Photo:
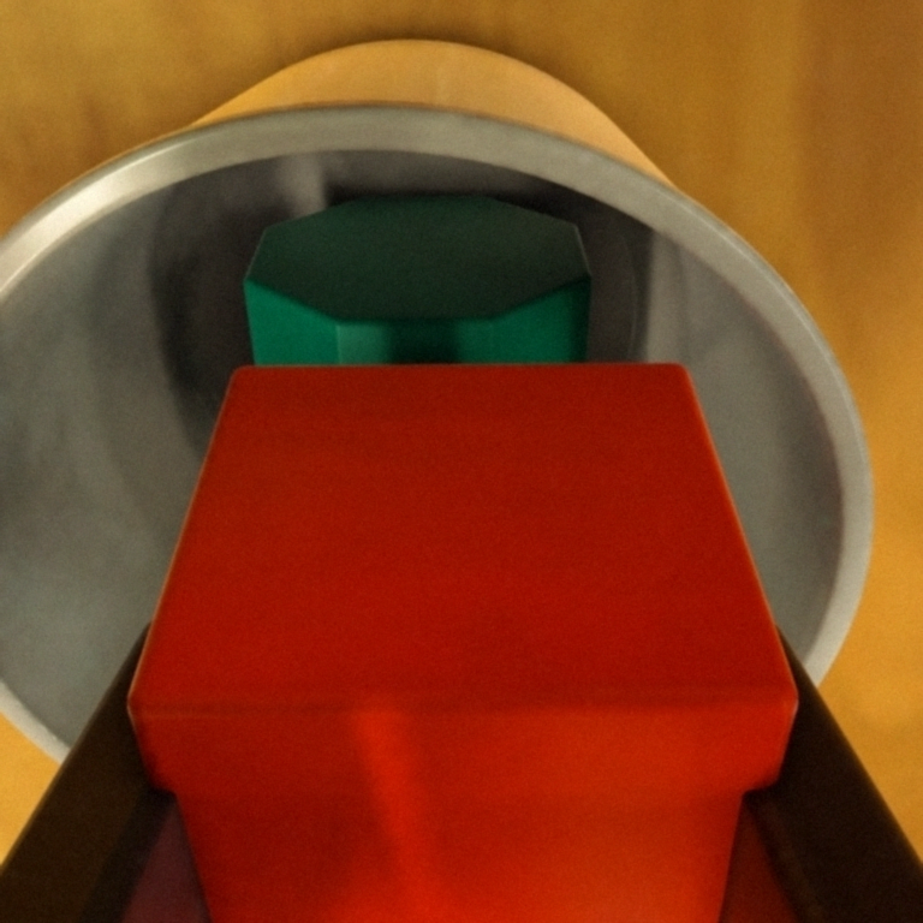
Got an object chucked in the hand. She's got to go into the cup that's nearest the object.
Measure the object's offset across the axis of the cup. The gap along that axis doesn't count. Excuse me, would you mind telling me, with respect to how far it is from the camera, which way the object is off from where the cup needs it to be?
Too near the camera

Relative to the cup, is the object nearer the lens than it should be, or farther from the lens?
Nearer

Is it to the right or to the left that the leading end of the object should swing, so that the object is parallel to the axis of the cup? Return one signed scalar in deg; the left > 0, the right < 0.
-1

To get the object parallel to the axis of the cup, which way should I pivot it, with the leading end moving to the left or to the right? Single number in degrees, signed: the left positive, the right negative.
-1

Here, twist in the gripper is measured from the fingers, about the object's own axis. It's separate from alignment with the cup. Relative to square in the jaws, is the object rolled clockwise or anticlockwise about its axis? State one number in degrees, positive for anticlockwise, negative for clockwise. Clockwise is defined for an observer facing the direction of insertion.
0

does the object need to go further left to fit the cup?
yes

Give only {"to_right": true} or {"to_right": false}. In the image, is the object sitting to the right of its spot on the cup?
{"to_right": true}

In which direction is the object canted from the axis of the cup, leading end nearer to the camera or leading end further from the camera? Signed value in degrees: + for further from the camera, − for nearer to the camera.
0

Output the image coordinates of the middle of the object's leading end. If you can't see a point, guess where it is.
[460, 508]

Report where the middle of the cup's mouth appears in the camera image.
[388, 596]

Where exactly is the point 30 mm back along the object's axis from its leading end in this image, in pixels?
[462, 822]

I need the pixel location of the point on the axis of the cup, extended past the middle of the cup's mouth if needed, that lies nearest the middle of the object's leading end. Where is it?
[386, 615]

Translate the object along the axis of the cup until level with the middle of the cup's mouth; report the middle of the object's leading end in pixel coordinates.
[461, 490]
